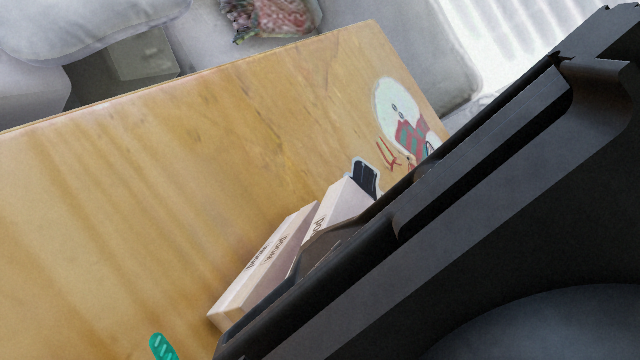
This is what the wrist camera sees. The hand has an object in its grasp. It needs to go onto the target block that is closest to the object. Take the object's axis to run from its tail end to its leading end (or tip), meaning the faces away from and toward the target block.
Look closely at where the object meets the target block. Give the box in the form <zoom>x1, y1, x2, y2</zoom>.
<zoom>130, 110, 380, 360</zoom>
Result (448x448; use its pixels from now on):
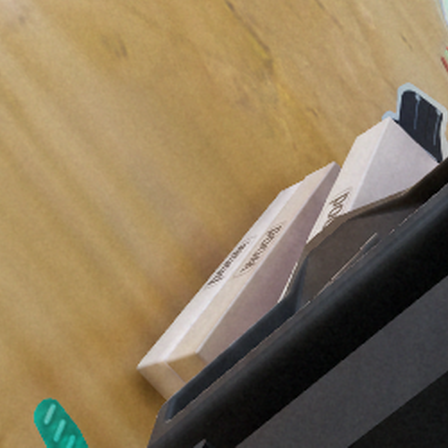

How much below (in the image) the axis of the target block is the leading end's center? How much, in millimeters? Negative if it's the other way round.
0

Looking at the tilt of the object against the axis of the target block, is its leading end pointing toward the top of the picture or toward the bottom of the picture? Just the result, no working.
down

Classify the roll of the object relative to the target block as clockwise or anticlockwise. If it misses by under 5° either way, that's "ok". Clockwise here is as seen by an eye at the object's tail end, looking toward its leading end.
anticlockwise

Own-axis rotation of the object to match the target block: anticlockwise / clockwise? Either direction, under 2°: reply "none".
clockwise

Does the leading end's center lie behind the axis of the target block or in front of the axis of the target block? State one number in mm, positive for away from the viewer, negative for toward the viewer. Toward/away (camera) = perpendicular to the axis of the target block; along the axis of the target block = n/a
0

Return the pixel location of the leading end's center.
(345, 261)

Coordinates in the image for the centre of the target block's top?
(305, 274)

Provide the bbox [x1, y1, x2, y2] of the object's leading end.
[249, 137, 413, 425]

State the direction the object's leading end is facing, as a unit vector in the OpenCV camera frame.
[-0.64, 0.44, 0.63]

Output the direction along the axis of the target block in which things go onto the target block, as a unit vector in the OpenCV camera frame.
[-0.66, 0.38, 0.65]

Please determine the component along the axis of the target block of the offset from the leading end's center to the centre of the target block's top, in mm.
16 mm

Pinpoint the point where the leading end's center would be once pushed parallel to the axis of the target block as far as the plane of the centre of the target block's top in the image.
(305, 276)

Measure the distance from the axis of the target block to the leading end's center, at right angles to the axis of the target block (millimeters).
0 mm
